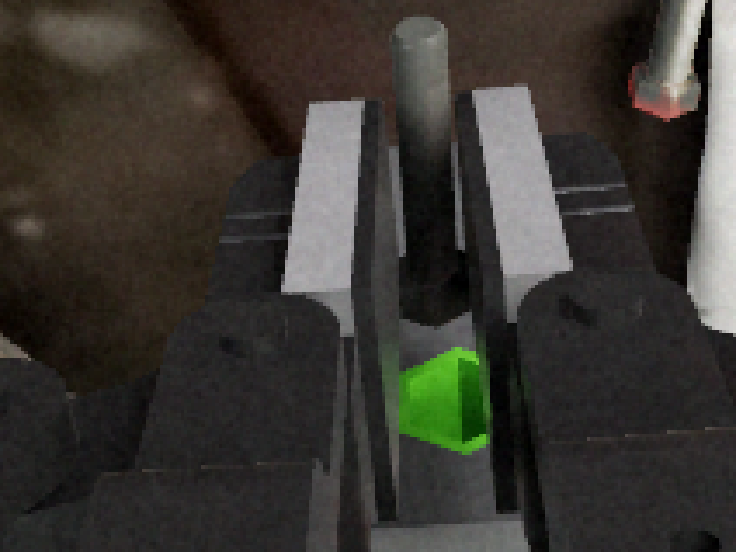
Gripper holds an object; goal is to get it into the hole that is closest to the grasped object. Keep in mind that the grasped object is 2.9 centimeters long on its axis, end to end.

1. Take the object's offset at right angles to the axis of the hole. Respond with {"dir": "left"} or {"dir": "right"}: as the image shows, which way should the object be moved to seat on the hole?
{"dir": "right"}
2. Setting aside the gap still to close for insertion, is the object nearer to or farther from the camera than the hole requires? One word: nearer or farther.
nearer
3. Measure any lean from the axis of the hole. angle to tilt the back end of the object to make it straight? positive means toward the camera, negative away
+6°
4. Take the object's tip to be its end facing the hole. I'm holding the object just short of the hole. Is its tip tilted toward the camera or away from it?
Toward the camera.
